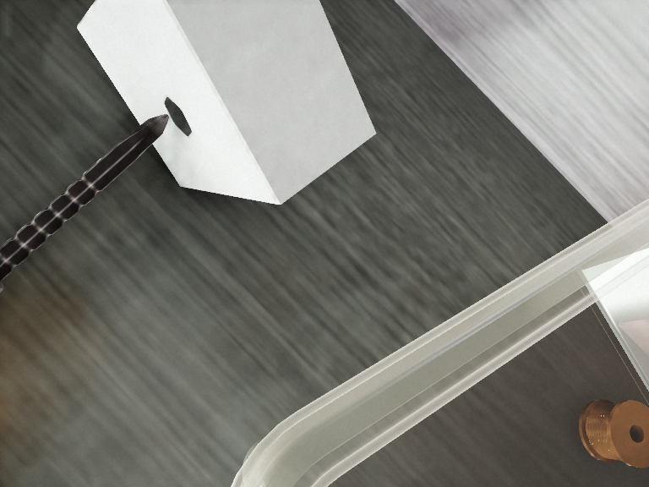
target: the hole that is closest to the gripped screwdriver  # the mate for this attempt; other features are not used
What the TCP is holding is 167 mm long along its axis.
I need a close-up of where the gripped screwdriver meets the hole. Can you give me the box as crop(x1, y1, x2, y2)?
crop(60, 60, 220, 220)
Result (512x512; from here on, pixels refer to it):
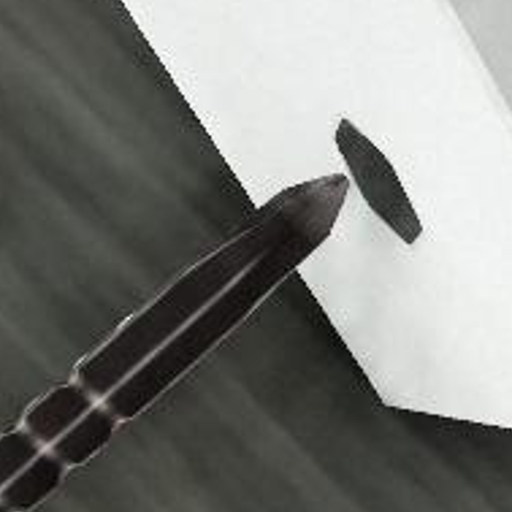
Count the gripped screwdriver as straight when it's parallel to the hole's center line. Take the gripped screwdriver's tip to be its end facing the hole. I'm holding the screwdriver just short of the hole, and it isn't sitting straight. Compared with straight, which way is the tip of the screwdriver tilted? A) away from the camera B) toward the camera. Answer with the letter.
B
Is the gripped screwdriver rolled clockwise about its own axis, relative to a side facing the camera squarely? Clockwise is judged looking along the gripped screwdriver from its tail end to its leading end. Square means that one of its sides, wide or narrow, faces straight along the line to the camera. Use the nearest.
Yes
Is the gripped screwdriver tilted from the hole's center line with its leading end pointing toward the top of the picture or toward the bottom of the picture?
Up
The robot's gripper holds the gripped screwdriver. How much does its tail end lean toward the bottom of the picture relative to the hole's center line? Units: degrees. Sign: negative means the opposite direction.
10.3
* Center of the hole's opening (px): [377, 183]
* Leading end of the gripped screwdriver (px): [345, 177]
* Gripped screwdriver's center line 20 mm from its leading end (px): [153, 348]
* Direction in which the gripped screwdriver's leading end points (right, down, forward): [0.68, -0.71, 0.19]
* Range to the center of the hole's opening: 13.9 cm
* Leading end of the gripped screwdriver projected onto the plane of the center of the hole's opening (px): [367, 164]
